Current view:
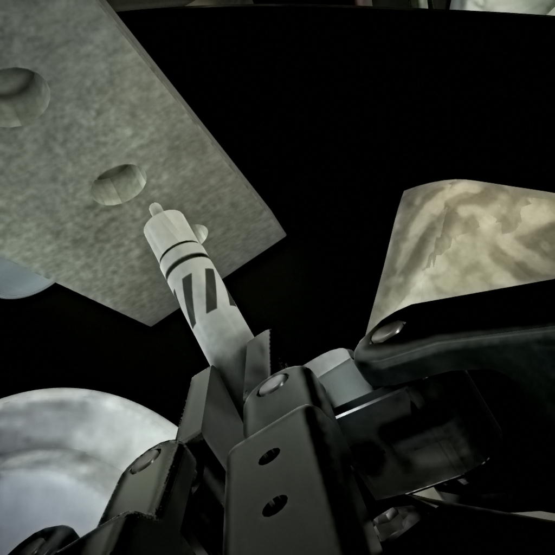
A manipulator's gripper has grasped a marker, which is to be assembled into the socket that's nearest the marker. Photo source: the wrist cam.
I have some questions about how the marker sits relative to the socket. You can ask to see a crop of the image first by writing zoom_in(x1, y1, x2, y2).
zoom_in(50, 120, 310, 380)
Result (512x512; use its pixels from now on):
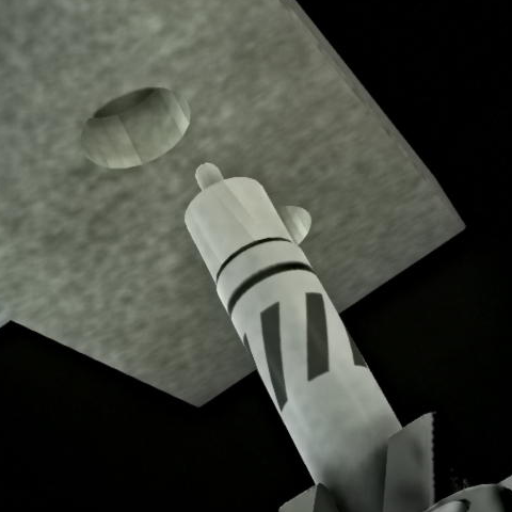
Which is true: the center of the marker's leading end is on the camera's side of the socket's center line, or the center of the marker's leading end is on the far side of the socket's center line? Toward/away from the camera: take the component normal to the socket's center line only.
camera's side
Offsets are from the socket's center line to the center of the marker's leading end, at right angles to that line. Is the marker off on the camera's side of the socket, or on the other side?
the camera's side
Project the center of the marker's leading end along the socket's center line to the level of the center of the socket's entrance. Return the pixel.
(163, 90)
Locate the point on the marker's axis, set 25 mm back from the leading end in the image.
(281, 311)
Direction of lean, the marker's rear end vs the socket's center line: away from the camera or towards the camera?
towards
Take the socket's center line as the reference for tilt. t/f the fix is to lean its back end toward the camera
false
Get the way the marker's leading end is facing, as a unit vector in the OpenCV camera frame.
[-0.47, -0.76, 0.44]
